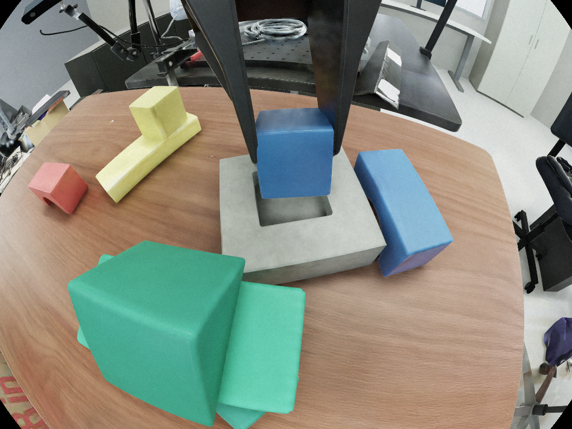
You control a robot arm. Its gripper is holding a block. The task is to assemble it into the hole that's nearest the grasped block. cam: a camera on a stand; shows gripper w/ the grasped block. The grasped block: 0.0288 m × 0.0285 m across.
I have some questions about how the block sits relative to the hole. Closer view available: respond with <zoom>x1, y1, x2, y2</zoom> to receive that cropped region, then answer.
<zoom>210, 90, 420, 300</zoom>
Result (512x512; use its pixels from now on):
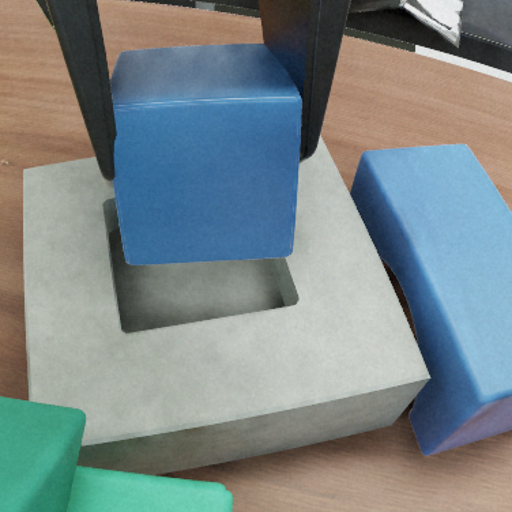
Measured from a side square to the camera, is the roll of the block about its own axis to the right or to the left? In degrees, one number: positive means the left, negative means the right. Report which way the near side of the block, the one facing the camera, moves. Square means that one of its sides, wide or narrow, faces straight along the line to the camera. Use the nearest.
-1
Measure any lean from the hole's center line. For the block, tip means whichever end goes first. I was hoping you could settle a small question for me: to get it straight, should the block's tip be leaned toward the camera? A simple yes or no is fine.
No
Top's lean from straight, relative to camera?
15° away from the camera.
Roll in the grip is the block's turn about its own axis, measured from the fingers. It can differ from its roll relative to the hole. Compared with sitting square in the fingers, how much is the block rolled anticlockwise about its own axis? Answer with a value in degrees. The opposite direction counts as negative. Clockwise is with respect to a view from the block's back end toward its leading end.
-8
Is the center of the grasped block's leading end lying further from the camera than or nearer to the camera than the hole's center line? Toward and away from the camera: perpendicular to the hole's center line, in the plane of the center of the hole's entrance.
further
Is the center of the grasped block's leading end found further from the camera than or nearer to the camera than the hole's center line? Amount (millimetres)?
further, 3.0 mm
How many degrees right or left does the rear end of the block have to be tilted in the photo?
3° right.
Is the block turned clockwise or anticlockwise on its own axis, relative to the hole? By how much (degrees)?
clockwise, 9°
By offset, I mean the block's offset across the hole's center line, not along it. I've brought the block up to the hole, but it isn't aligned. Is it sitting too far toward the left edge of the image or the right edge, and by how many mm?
The right edge, 2.1 mm
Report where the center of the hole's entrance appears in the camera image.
[194, 247]
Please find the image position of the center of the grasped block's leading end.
[206, 217]
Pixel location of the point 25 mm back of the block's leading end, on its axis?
[200, 92]
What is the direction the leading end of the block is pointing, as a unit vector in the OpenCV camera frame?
[0.06, 0.74, 0.67]
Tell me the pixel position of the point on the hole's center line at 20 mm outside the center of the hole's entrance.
[194, 173]
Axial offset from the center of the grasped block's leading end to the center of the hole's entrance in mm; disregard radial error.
5.5 mm
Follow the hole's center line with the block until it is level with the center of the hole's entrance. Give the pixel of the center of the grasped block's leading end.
[205, 235]
